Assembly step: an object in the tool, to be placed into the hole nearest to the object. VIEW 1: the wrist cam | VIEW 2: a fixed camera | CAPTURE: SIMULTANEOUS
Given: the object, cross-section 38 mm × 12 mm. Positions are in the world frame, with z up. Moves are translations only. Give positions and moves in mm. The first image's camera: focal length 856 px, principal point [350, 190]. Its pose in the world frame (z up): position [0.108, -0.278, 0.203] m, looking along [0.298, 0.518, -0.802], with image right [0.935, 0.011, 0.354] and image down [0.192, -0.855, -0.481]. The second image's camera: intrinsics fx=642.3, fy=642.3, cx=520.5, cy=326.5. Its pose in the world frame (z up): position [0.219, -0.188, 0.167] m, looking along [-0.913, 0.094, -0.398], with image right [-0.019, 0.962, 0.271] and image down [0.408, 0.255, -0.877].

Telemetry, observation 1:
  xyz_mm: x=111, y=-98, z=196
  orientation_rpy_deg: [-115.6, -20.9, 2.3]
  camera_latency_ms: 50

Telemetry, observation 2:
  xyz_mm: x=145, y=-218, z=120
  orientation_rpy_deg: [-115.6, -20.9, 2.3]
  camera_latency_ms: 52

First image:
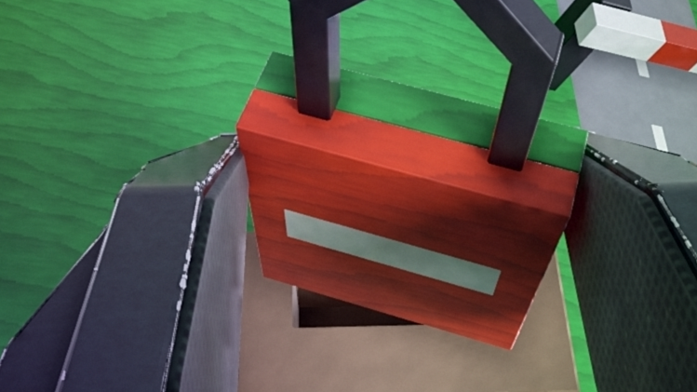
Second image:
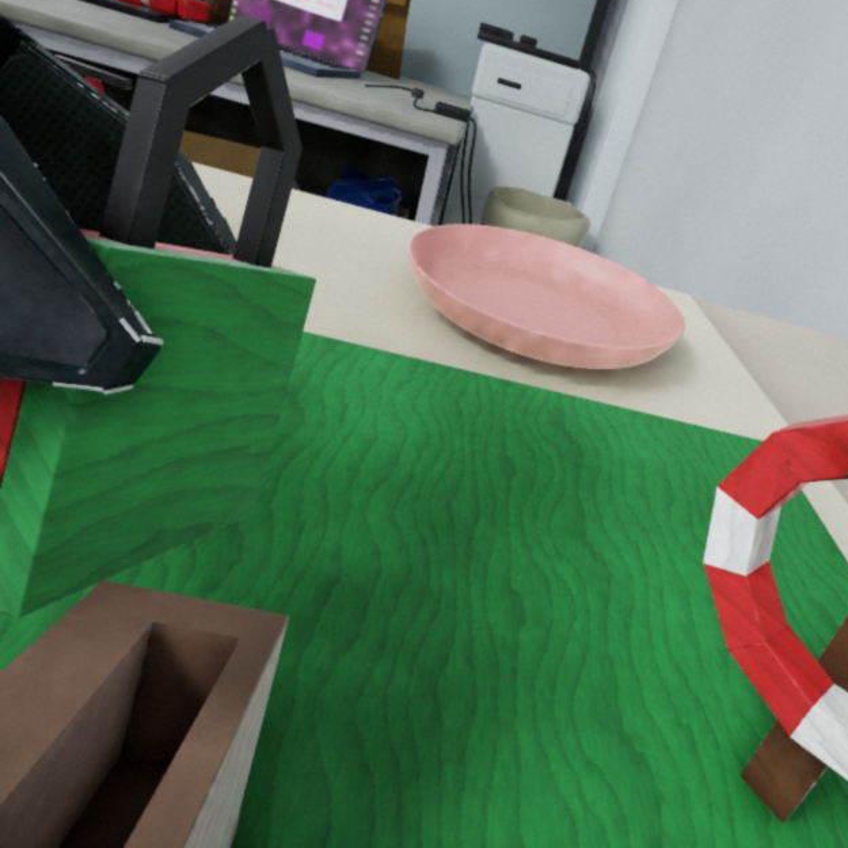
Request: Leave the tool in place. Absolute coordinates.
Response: x=145, y=-218, z=120

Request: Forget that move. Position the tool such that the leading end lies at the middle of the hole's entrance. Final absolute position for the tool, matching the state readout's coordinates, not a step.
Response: x=155, y=-210, z=102
